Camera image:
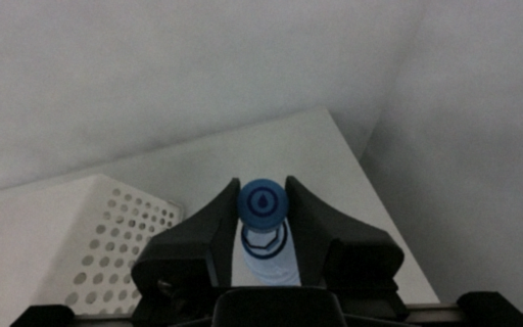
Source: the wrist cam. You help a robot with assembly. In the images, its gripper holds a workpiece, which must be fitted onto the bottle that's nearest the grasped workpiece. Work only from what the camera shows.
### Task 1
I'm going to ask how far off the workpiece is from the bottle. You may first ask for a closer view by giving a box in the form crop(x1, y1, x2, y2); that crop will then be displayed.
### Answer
crop(220, 160, 330, 270)
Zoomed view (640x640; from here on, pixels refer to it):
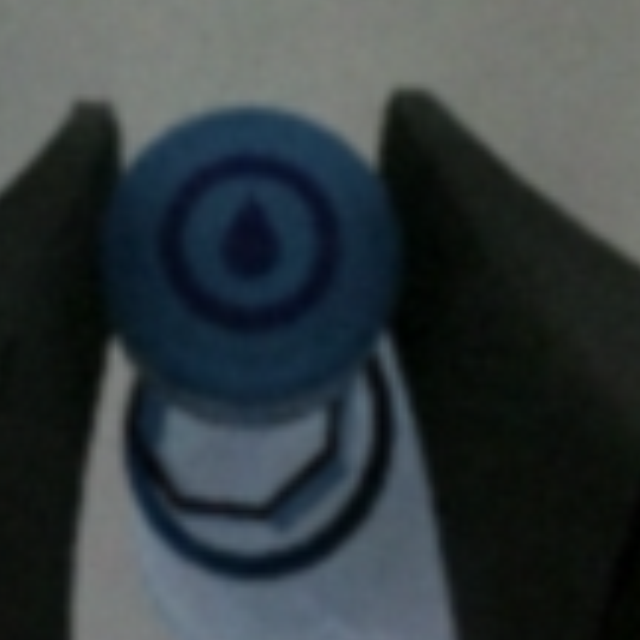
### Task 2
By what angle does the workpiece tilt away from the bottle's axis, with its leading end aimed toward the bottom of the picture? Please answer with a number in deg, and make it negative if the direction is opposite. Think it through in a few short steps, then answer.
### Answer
Leading end at [248, 278]
10 mm back along its center line: [249, 250]
If it were straight, that would be at [228, 244]
The difference has a component of 6.2 px toward the bottom of the picture
At about 9.32 px/mm, that's 6.2 / 9.32 = 0.7 mm
Its tail end leans asin(0.7 / 10) = 4° that way, so its leading end points toward the top of the picture
Answer: -4
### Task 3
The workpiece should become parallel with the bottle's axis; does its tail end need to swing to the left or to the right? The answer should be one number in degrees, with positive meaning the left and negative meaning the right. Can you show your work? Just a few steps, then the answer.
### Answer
Leading end at [248, 278]
10 mm back along its center line: [249, 250]
If it were straight, that would be at [228, 244]
The difference has a component of 21.1 px to the right
At about 9.49 px/mm, that's 21.1 / 9.49 = 2.2 mm
Its tail end leans asin(2.2 / 10) = 13° that way, so its leading end points to the left
Answer: 13
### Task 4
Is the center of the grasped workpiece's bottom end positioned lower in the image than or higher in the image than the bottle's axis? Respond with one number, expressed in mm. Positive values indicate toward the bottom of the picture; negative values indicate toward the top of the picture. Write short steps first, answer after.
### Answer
Leading end at [248, 278], bottle at [233, 394]
Gap along the axis ≈ 4.5 mm
Pushed straight on, it lands at [256, 292]
Its miss has a component of 100.2 px toward the top of the picture
Scale that way ≈ 9.06 px/mm
Offset = 100.2 / 9.06 = 11.1 mm
Answer: -11.1
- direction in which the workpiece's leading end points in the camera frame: [-0.01, 0.52, 0.85]
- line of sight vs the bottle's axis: 19°
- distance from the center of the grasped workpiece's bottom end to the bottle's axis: 11.4 mm
